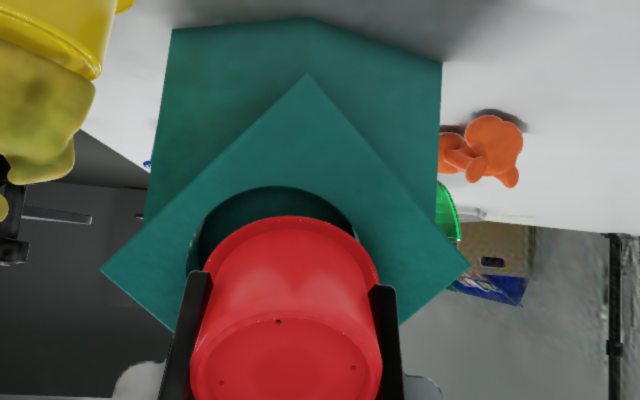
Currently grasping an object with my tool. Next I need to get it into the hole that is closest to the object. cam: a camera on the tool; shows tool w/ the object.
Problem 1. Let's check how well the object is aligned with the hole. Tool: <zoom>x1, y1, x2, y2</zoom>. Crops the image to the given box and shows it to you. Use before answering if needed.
<zoom>90, 40, 430, 380</zoom>
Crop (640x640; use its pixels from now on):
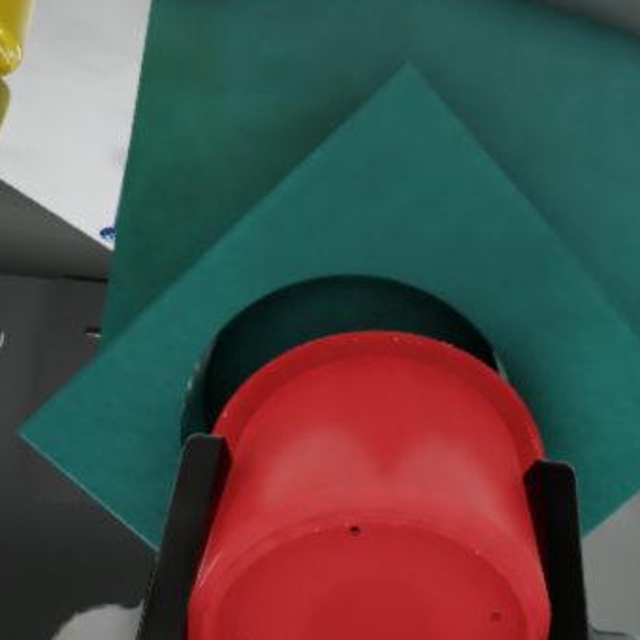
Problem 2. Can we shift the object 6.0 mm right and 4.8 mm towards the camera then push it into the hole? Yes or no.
No. That move goes the wrong way. Swing the object's rear end 8.8 deg towards the camera, pivoting on its leading end. Shift the object 6.0 mm left and 4.8 mm towards the camera. Then guide it straight in.
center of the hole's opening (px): (351, 438)
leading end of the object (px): (377, 478)
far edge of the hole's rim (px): (346, 585)
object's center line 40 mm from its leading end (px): (372, 631)
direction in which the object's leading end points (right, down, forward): [-0.05, -0.37, 0.93]
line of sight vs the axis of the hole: 24.2 deg
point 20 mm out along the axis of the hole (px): (347, 481)
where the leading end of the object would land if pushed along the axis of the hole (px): (377, 458)
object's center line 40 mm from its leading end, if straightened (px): (377, 600)
